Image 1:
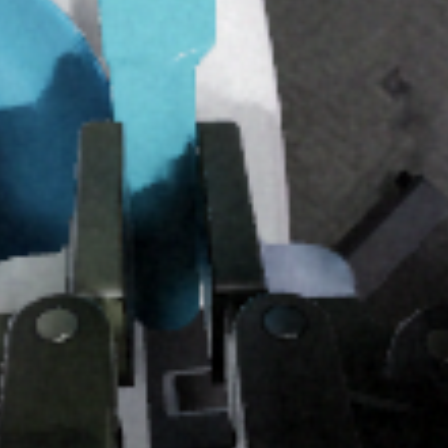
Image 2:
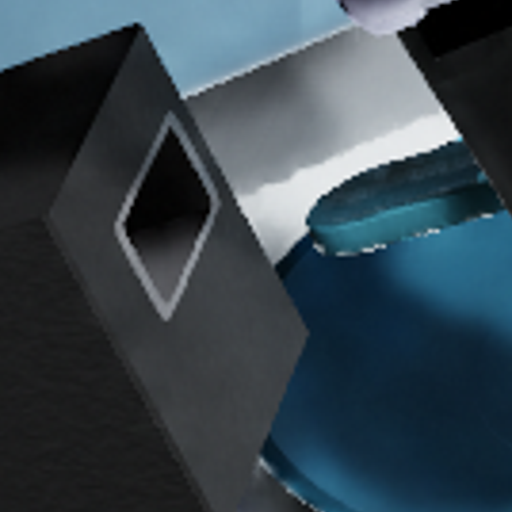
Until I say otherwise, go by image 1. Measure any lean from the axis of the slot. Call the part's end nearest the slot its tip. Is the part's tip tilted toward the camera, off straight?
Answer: Yes.

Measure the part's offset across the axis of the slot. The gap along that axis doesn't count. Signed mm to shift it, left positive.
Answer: -10.2 mm

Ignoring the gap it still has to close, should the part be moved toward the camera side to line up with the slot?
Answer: Yes

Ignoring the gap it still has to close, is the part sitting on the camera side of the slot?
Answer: No

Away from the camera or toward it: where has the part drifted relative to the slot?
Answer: Away from it
